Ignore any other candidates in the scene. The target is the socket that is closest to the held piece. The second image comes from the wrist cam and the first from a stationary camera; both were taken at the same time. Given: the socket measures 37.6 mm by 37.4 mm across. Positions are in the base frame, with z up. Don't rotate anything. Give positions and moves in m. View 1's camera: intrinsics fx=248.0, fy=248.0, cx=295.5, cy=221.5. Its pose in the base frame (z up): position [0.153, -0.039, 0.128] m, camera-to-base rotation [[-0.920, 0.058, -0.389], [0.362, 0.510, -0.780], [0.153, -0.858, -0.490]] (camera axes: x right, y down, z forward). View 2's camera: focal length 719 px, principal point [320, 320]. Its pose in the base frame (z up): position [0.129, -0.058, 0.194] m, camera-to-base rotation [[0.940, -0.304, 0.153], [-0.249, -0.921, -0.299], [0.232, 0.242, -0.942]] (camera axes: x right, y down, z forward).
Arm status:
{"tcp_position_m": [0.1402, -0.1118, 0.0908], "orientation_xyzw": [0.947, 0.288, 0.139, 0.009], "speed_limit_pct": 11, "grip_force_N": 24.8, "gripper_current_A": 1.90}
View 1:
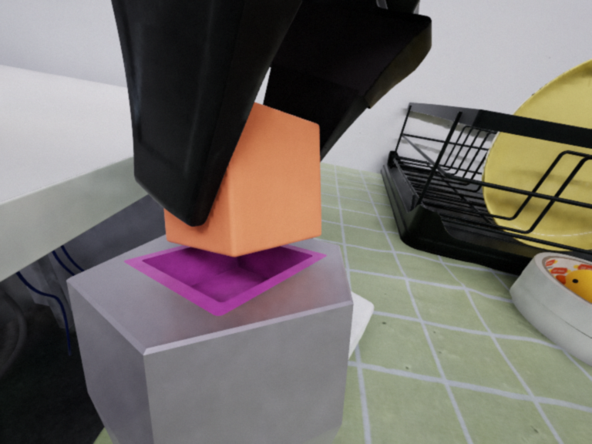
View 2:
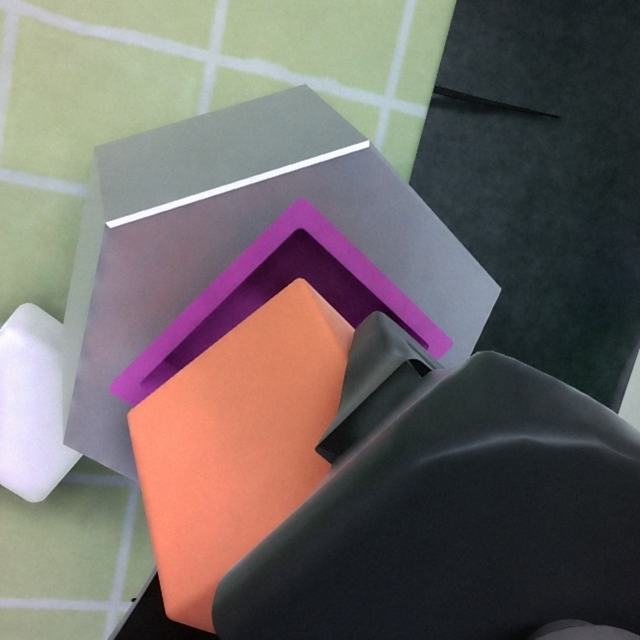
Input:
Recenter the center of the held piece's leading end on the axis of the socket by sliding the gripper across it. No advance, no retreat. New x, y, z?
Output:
[0.1449, -0.1112, 0.0910]
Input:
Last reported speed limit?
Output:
11%
